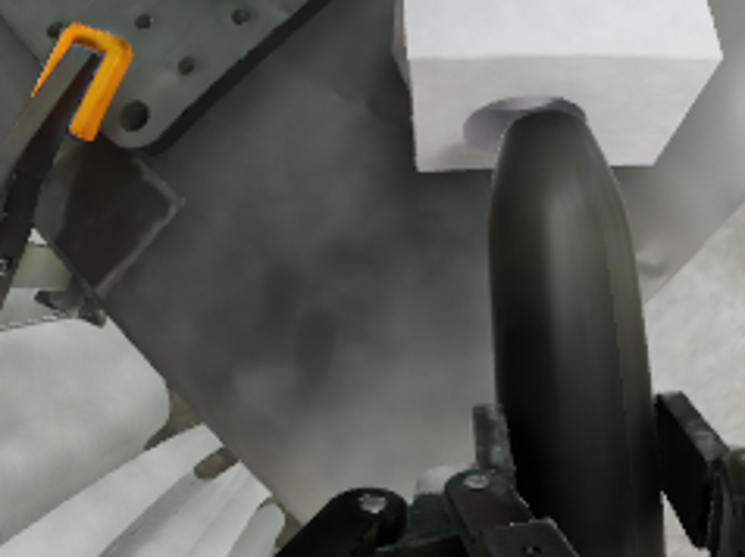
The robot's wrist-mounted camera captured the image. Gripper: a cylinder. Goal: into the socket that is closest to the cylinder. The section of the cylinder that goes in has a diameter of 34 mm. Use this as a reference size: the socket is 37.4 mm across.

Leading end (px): (545, 131)
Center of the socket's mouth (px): (524, 127)
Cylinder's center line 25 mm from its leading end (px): (555, 209)
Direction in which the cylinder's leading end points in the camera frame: [-0.03, -0.97, 0.26]
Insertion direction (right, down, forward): [-0.05, -0.99, 0.16]
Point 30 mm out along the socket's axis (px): (536, 222)
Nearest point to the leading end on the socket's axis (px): (526, 139)
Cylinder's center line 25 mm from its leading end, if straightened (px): (556, 213)
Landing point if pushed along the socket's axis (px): (544, 119)
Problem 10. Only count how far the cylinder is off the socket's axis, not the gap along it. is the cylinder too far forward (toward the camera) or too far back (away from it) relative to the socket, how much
too far forward, 3.8 mm
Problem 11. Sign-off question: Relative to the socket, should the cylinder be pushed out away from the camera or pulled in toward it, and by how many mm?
Out away from the camera, 3.8 mm
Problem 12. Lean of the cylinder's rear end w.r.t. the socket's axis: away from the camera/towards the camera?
Towards
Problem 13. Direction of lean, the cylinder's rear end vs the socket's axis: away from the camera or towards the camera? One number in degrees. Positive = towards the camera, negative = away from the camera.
+6
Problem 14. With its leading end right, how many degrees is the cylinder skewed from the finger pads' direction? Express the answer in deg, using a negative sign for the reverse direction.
+1
